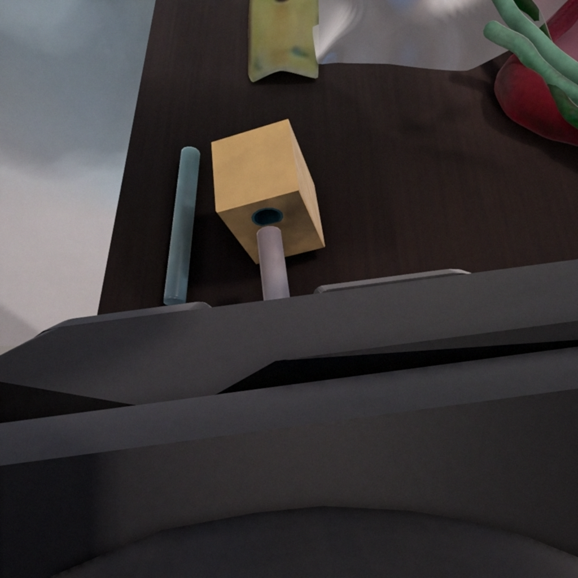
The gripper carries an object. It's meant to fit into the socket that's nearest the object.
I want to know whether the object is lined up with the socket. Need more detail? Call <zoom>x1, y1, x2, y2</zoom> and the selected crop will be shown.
<zoom>190, 160, 360, 330</zoom>
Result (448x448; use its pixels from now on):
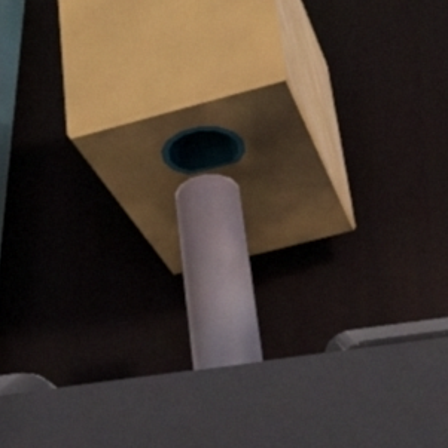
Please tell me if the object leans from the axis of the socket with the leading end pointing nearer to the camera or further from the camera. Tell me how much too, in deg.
3° further
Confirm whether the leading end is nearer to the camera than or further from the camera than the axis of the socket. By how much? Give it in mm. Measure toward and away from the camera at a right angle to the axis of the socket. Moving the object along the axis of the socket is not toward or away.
1.6 mm nearer
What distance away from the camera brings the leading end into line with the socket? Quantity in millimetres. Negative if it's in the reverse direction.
1.6
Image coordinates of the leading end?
(207, 193)
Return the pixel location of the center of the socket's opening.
(203, 151)
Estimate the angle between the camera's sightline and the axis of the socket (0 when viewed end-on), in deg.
56
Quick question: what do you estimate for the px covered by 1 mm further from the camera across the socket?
4.7
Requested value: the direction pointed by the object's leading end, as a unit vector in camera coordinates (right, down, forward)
[-0.12, -0.87, 0.48]
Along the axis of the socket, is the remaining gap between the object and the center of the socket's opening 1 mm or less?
No
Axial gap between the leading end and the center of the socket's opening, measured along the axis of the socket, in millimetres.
7.2 mm
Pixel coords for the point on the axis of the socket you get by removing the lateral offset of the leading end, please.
(209, 200)
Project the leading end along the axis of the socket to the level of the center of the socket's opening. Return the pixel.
(201, 143)
